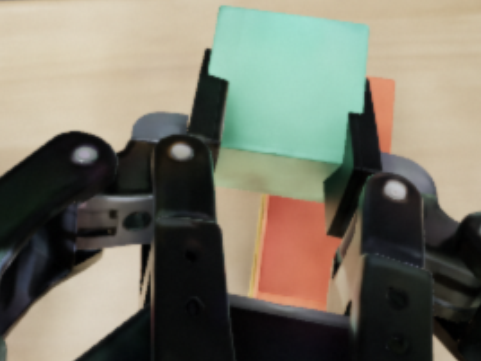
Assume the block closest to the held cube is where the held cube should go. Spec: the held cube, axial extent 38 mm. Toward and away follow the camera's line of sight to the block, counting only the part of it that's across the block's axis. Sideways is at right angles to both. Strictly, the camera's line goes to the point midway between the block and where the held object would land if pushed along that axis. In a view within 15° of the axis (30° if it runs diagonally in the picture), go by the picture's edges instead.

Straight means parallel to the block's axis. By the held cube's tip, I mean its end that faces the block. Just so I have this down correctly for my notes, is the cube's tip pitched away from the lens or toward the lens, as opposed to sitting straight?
Away

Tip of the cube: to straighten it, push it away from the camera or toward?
Toward

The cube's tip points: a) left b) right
a

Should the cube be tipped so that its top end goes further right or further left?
left

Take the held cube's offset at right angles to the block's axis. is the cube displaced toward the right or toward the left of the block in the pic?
toward the left
